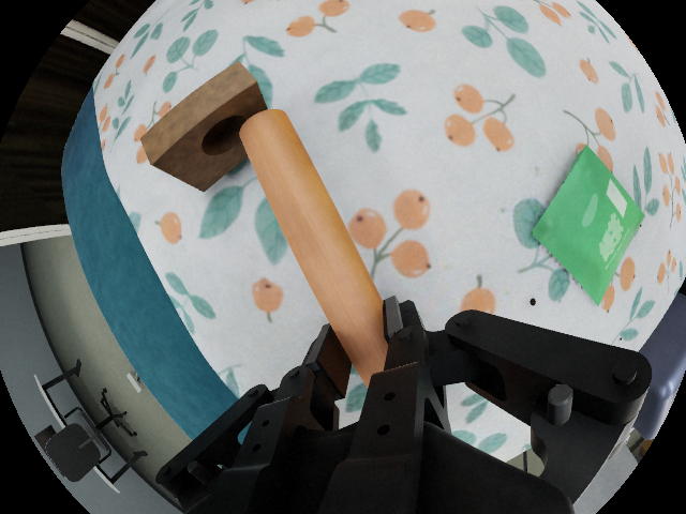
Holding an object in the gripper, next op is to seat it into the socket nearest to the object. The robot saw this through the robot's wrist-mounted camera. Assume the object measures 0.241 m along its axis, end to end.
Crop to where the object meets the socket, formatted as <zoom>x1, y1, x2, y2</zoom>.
<zoom>150, 60, 380, 290</zoom>
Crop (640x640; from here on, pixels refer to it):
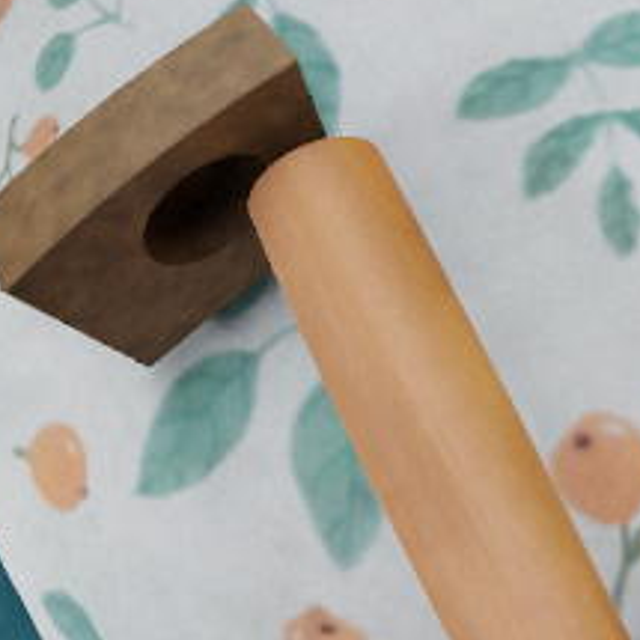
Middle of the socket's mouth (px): (210, 211)
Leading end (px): (313, 179)
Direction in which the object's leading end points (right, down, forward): [-0.45, -0.89, -0.06]
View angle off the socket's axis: 54°
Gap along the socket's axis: 0.48 cm
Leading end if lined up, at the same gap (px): (222, 228)
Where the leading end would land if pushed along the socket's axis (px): (301, 163)
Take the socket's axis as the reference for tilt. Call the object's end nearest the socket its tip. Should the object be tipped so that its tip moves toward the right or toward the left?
Its tip should move toward the left.
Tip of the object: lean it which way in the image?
Left
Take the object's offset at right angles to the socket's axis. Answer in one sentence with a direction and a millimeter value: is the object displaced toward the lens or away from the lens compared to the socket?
It is displaced 5.0 mm away from the lens.
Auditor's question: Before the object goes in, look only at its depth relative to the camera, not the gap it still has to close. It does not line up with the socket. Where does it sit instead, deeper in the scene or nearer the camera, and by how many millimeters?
Deeper in the scene, 5.0 mm
